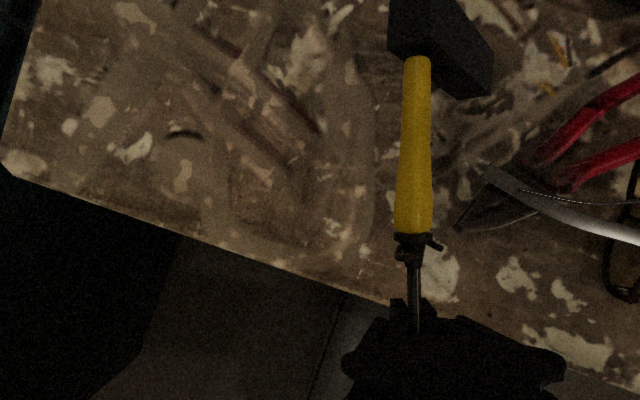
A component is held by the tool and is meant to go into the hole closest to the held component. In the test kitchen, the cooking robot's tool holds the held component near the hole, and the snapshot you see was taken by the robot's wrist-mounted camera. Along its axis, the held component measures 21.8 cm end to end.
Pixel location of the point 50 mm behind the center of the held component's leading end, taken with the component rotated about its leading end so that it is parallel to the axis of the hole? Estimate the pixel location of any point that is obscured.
[410, 151]
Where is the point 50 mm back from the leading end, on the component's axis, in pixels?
[415, 152]
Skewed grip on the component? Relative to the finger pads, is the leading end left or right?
right
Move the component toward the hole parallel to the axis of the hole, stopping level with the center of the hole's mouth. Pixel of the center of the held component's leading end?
[418, 52]
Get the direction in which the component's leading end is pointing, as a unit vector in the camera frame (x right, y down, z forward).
[0.00, -1.00, -0.07]
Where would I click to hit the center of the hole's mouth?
[418, 52]
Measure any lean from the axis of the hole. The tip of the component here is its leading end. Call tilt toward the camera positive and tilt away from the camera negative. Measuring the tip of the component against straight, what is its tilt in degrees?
+4°
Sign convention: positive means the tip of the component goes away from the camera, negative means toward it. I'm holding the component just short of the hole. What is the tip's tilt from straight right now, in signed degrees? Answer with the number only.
-4
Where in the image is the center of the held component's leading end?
[417, 59]
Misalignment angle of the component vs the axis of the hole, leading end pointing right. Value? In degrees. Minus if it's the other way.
-3
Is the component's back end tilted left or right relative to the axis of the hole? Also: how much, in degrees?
right, 3°
